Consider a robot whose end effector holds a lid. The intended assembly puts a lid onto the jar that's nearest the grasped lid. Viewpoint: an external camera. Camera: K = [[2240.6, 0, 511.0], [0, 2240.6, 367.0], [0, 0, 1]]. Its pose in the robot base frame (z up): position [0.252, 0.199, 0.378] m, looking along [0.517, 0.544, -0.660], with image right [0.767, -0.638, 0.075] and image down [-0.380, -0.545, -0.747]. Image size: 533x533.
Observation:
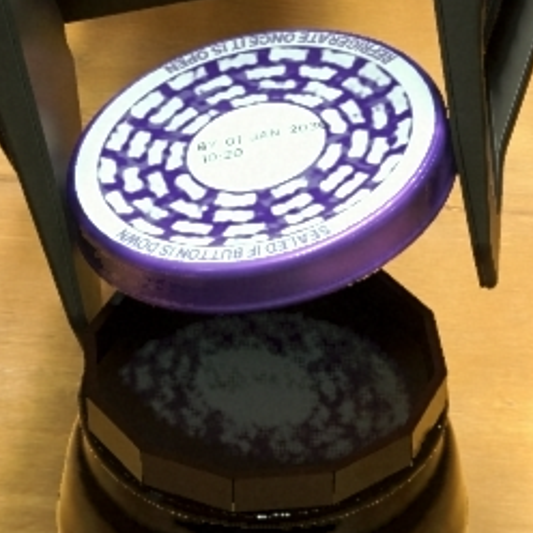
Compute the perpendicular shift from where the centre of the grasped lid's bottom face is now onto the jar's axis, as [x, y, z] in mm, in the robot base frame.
[-17.6, -24.7, 0.0]
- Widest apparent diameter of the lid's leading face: 392 px
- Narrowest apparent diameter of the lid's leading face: 237 px
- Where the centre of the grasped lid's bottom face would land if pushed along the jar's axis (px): (266, 237)
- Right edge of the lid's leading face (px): (459, 152)
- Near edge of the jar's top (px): (264, 480)
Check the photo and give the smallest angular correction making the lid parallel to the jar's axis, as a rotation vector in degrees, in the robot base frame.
[6, 11, 0]
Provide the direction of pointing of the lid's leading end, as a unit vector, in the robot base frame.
[0.19, -0.11, -0.98]
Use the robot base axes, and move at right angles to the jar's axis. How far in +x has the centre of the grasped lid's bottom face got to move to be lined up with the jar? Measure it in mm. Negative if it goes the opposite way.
-18
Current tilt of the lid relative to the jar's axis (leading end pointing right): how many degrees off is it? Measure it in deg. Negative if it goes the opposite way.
13
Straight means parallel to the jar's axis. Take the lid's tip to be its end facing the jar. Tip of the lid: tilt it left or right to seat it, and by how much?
Left by 13°
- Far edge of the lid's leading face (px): (265, 69)
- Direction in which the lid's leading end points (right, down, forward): [0.14, 0.72, 0.68]
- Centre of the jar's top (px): (265, 352)
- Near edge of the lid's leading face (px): (267, 313)
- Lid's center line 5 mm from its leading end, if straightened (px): (266, 159)
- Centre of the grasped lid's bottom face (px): (266, 183)
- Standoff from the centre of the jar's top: 12 mm
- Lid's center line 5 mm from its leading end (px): (260, 160)
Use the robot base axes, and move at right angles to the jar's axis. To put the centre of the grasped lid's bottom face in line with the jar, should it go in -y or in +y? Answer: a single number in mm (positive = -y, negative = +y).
25
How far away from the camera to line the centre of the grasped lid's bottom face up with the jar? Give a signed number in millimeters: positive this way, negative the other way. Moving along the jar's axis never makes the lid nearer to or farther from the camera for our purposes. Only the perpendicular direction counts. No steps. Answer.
-30
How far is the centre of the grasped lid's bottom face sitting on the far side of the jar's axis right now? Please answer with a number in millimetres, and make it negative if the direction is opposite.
30
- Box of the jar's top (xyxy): [81, 238, 448, 480]
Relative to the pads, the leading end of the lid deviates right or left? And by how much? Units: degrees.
0°
